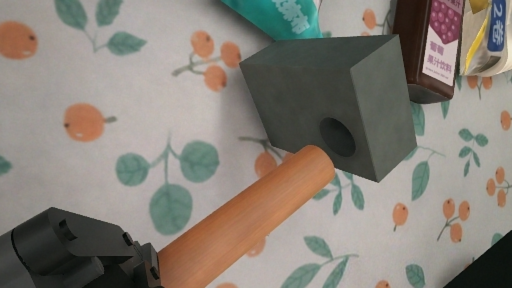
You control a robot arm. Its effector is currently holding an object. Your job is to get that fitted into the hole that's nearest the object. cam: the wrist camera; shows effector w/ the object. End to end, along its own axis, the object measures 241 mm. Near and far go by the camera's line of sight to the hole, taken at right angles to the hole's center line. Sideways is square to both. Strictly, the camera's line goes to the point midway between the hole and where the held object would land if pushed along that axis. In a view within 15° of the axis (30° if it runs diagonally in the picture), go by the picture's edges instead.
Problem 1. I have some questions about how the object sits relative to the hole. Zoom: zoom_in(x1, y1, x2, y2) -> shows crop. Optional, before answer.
zoom_in(220, 70, 410, 260)
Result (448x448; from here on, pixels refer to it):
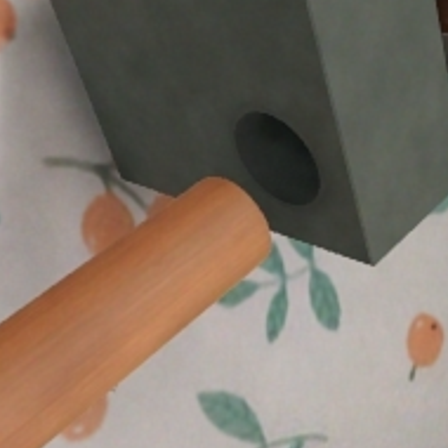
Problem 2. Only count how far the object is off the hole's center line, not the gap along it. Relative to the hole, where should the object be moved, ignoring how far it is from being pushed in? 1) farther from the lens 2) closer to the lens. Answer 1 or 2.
2
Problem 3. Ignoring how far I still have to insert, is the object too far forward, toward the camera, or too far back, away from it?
It's too far back.
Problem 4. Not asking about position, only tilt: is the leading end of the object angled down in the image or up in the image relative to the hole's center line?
down
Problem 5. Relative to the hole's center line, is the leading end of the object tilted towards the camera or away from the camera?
away
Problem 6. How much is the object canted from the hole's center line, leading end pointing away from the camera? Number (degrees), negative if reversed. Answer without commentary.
2
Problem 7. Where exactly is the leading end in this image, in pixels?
[235, 218]
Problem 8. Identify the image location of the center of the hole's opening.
[276, 159]
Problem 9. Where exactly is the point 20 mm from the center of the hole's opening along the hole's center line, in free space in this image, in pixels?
[223, 202]
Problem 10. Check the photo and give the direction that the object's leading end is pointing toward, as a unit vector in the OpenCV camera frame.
[0.76, -0.50, 0.42]
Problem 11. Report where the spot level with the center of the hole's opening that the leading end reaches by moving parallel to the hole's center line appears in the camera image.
[274, 186]
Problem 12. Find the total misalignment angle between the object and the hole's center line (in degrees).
3°
